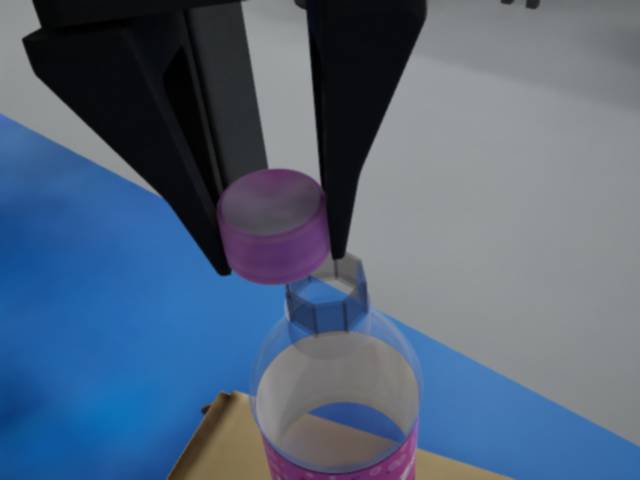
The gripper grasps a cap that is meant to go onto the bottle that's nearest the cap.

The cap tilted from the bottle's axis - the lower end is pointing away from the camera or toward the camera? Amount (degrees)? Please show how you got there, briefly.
If it were straight, the cap would be seen about 47° from end-on
It's seen about 45° from end-on
Its upper end leans 47 - 45 = 2° toward the camera, so its lower end points away from the camera
Answer: Away, 2°
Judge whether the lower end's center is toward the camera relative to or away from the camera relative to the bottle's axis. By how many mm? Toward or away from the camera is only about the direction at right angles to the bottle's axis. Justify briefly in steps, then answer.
Lower end at (278, 245), bottle at (324, 275)
Gap along the axis ≈ 8.6 mm
Pushed straight on, it lands at (281, 266)
Its miss has a component of 14.7 px away from the camera
Scale that way ≈ 2.46 px/mm
Offset = 14.7 / 2.46 = 6.0 mm
Answer: Away, 6.0 mm
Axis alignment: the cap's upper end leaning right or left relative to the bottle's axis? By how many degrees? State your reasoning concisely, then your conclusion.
Lower end at (278, 245)
10 mm back along its center line: (273, 219)
If it were straight, that would be at (273, 218)
The difference has a component of 0.1 px right
At about 3.69 px/mm, that's 0.1 / 3.69 = 0.0 mm
Its upper end leans asin(0.0 / 10) = 0° that way
Answer: 0°
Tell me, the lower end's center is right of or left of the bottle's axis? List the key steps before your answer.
Lower end at (278, 245), bottle at (324, 275)
Gap along the axis ≈ 8.6 mm
Pushed straight on, it lands at (281, 266)
Its miss has a component of 40.7 px left
Scale that way ≈ 3.45 px/mm
Offset = 40.7 / 3.45 = 11.8 mm
Answer: Left
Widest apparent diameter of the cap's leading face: 107 px
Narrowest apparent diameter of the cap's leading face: 75 px
